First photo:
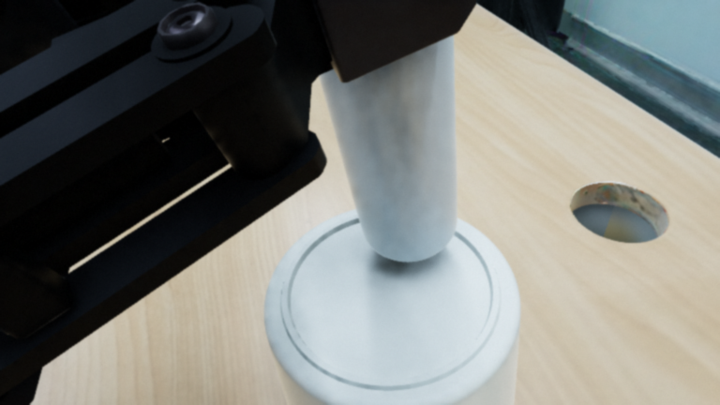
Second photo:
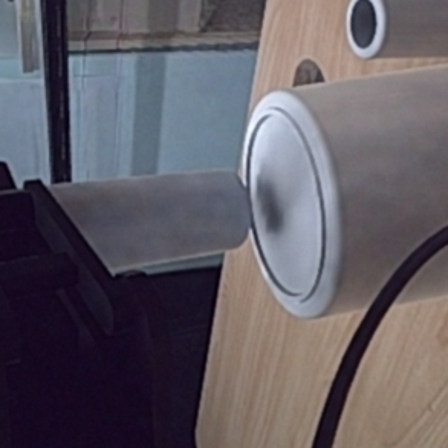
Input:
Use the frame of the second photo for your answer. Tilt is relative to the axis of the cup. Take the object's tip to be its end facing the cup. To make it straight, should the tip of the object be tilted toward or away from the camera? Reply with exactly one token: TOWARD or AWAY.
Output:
TOWARD
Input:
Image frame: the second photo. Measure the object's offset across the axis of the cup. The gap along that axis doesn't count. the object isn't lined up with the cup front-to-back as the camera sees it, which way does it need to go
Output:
forward, toward the camera
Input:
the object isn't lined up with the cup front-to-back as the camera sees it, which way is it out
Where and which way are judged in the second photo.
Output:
back, away from the camera
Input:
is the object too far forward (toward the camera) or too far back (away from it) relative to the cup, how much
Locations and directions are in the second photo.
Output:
too far back, 13.2 mm
